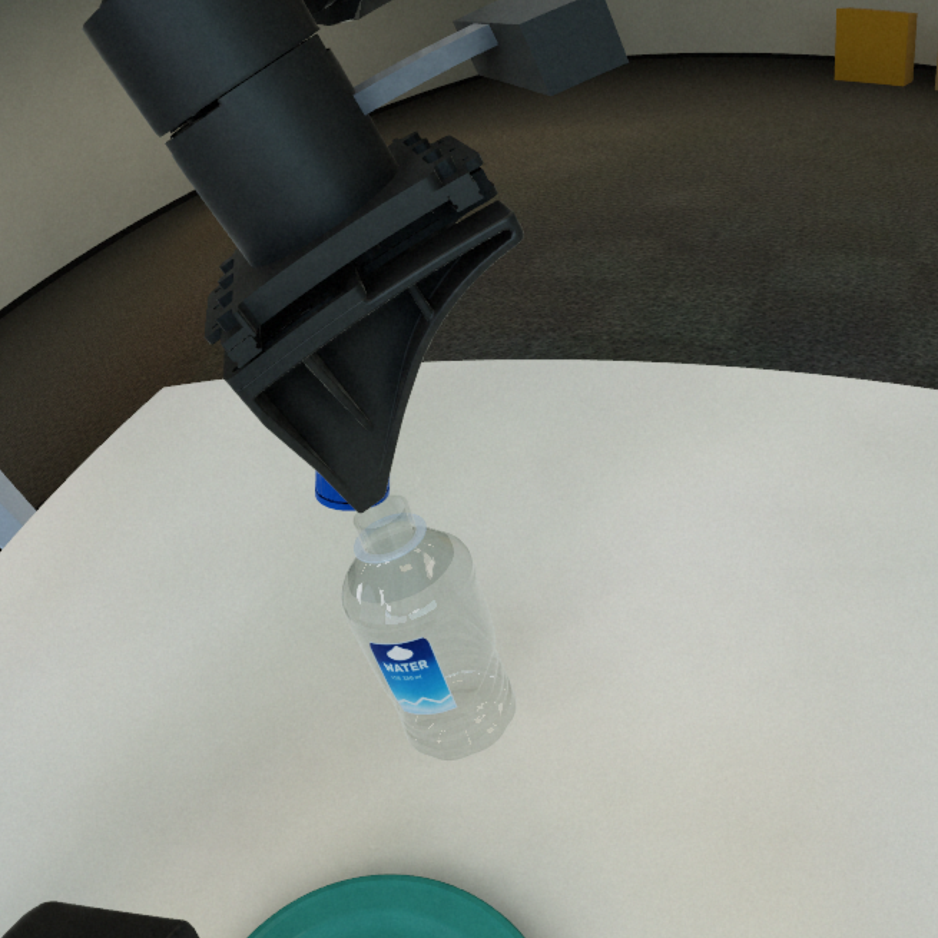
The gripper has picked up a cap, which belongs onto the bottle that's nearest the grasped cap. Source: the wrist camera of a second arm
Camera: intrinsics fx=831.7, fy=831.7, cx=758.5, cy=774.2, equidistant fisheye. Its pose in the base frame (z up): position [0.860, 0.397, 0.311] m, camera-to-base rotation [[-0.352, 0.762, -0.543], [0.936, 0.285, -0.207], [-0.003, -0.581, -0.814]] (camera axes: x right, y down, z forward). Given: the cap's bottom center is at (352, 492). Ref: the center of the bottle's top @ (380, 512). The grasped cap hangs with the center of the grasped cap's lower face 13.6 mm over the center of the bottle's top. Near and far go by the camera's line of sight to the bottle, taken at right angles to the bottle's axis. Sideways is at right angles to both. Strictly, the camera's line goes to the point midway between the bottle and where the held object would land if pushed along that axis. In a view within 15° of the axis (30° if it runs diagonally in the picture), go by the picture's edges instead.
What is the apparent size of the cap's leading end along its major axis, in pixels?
75 px

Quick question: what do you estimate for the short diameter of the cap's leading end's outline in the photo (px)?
37 px

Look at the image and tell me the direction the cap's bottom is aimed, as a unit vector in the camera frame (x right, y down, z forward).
[-0.29, 0.67, 0.68]

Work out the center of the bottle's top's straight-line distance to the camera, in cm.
34.9 cm

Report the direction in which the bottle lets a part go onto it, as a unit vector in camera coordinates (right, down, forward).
[0.00, 0.58, 0.81]

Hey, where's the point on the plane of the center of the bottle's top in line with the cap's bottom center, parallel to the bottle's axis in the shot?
(362, 519)

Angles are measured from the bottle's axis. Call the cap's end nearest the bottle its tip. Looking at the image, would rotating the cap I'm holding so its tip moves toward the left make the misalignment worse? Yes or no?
Yes

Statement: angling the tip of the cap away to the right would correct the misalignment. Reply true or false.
true

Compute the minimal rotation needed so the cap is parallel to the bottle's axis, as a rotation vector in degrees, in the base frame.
[13, 14, 0]

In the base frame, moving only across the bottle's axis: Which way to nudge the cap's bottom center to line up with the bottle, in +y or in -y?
+y

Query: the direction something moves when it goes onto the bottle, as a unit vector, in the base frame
[0.00, 0.00, -1.00]

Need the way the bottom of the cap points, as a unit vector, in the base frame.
[0.25, -0.22, -0.94]

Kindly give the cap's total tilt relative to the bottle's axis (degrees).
19.2 degrees
